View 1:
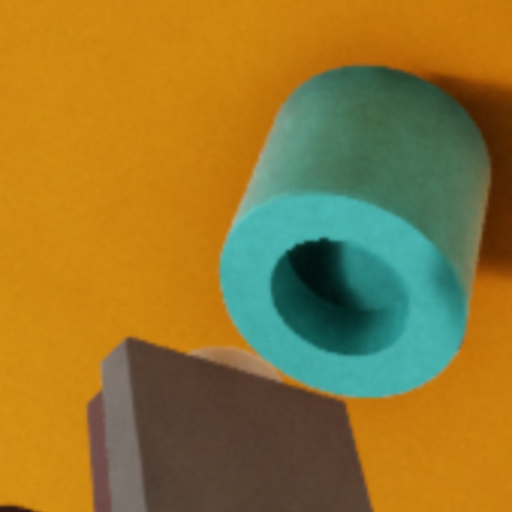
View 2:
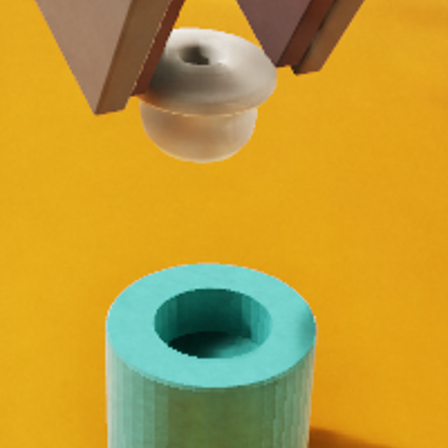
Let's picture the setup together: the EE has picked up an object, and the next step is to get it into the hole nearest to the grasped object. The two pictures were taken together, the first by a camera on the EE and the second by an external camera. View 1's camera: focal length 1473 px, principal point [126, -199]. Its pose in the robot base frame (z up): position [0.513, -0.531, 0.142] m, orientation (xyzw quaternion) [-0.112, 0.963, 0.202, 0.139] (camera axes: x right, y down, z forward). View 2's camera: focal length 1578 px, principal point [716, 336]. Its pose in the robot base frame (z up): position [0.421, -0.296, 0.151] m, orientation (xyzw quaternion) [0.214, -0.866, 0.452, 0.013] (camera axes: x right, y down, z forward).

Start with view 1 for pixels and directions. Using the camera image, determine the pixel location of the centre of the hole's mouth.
[339, 298]

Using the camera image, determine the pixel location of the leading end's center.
[234, 393]

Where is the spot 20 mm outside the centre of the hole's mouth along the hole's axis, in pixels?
[296, 447]

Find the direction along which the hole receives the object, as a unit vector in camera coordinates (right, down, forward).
[0.31, -0.36, 0.88]

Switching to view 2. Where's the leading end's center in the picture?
[198, 140]

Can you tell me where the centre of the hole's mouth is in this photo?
[213, 322]

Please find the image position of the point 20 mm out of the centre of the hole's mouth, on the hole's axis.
[218, 187]

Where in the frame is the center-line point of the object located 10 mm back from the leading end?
[199, 65]

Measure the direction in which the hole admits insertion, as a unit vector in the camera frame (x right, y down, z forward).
[-0.22, 0.78, 0.59]

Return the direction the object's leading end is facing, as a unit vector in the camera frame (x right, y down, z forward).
[-0.21, 0.79, 0.58]

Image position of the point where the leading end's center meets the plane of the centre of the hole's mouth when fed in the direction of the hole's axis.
[194, 284]

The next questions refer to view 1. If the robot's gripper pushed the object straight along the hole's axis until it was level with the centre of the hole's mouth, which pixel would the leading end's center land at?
[288, 239]

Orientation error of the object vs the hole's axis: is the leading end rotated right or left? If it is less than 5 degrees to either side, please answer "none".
none

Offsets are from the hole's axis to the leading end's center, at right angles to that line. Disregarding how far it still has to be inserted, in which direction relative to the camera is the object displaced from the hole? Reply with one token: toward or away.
toward

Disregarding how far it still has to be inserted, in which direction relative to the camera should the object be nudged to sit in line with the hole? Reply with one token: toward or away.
away
